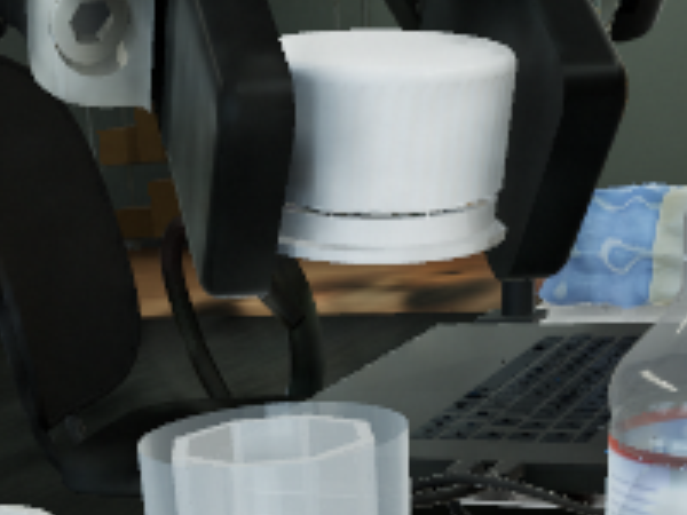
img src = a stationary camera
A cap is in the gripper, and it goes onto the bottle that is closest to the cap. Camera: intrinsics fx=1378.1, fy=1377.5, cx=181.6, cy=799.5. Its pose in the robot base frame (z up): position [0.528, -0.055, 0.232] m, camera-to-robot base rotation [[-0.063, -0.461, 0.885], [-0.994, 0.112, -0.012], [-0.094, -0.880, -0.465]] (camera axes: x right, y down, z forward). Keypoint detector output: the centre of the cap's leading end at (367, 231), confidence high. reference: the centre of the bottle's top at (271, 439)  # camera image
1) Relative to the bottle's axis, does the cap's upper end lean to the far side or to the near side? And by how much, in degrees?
near side, 8 degrees
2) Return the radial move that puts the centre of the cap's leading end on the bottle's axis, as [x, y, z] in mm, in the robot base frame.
[-7.4, 11.7, 0.0]
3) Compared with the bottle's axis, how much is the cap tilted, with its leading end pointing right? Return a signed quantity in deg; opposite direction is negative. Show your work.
Leading end at (367, 231)
10 mm back along its center line: (374, 122)
If it were straight, that would be at (363, 121)
The difference has a component of 10.0 px right
At about 10.48 px/mm, that's 10.0 / 10.48 = 1.0 mm
Its upper end leans asin(1.0 / 10) = 6° that way, so its leading end points left
=> -6
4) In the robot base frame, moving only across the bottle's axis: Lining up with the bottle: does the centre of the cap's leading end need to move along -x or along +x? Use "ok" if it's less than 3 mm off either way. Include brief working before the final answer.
Move right ≈ -10.5 mm, along [-0.14, -0.99, 0.00]
Move to the far side ≈ -9.0 mm, along [0.99, -0.14, 0.00]
x: -10.5 × -0.14 + -9.0 × 0.99 = -7.4 mm
=> -x
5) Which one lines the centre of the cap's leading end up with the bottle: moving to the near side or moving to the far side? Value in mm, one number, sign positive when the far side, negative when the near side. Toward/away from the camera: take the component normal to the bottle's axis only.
-9.0
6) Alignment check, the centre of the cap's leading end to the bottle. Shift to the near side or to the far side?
near side
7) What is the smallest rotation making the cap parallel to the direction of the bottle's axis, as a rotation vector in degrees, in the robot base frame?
[-4, 8, 0]
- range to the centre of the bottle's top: 14.5 cm
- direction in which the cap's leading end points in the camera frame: [0.01, 0.81, 0.59]
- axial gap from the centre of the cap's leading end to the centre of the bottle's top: 17.8 mm
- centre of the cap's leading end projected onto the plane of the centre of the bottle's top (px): (372, 411)
